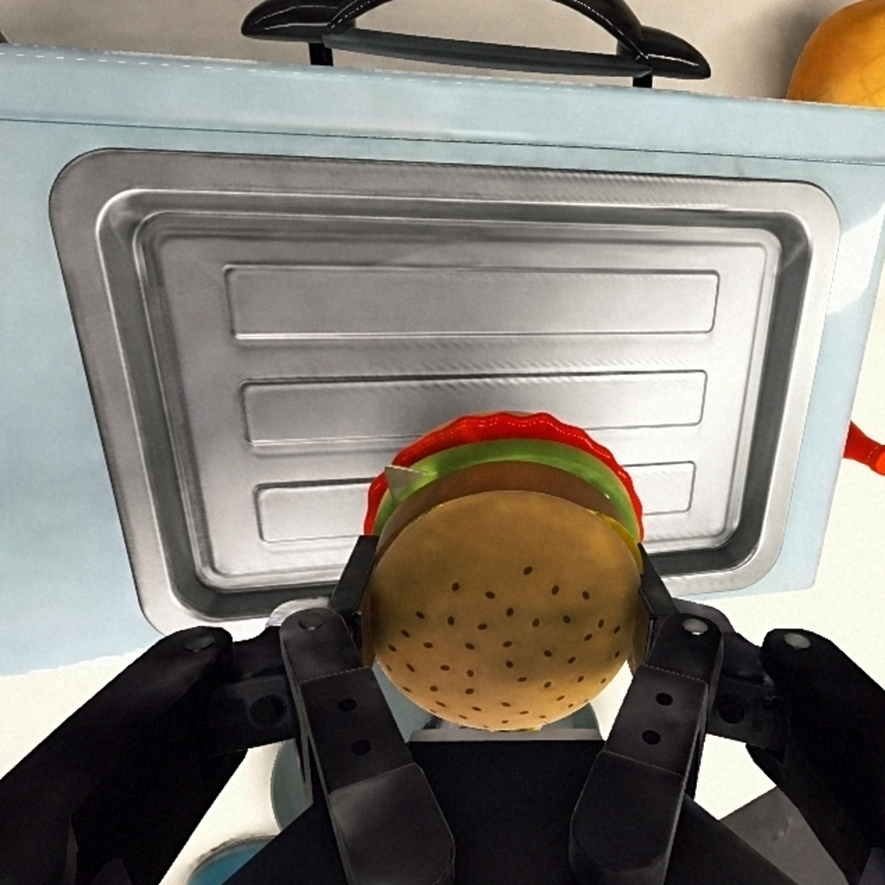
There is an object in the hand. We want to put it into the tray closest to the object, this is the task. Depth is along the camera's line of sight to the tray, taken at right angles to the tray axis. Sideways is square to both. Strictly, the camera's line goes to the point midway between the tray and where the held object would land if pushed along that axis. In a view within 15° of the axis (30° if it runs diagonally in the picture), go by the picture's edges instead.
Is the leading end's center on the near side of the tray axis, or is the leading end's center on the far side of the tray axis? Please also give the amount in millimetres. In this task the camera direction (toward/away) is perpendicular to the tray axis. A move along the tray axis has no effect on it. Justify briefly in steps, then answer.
Leading end at (501, 508), tray at (496, 419)
Gap along the axis ≈ 25.0 mm
Pushed straight in, it lands at (489, 476)
Its miss has a component of 49.6 px to the far side
Scale that way ≈ 2.79 px/mm
Offset = 49.6 / 2.79 = 17.8 mm
=> Far side, 17.8 mm
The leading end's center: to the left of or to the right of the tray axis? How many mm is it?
Left, 9.7 mm
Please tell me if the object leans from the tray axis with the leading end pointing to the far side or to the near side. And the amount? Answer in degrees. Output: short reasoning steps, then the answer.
Leading end at (501, 508)
50 mm back along its center line: (501, 633)
If it were straight, that would be at (536, 602)
The difference has a component of 17.6 px to the far side
At about 3.52 px/mm, that's 17.6 / 3.52 = 5.0 mm
Its tail end leans asin(5.0 / 50) = 6° that way, so its leading end points to the near side
=> Near side, 6 deg
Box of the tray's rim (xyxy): [91, 191, 817, 619]
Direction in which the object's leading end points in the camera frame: [-0.05, -0.52, 0.85]
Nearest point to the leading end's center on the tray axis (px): (509, 445)
